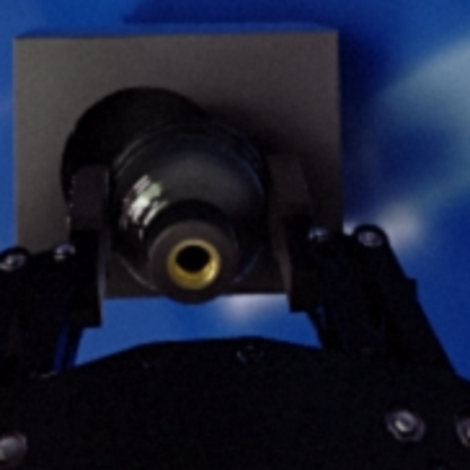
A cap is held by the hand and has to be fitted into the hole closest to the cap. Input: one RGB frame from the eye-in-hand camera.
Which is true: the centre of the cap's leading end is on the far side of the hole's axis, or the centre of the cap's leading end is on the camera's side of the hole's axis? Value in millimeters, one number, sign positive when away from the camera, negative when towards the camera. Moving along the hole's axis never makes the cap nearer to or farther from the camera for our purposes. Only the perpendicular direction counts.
4.1
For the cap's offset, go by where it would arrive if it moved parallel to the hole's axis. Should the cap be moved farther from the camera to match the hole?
No
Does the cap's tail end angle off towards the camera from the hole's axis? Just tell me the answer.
no
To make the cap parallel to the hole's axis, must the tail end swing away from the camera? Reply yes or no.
no
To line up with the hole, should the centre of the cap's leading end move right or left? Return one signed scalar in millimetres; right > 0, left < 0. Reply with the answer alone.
-11.1
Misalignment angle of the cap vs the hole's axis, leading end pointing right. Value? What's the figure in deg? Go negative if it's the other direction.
-1
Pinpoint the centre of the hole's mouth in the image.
(145, 171)
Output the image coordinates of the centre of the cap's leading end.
(187, 192)
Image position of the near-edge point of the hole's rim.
(146, 86)
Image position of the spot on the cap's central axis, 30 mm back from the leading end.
(193, 261)
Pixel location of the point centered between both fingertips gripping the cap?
(188, 201)
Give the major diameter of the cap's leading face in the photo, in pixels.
161 px
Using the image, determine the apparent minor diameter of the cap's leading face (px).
151 px
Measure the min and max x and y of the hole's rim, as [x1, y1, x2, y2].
[60, 86, 229, 257]
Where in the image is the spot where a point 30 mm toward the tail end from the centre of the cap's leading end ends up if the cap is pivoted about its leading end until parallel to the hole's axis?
(191, 238)
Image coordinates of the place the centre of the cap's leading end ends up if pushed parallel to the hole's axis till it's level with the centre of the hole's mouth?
(186, 187)
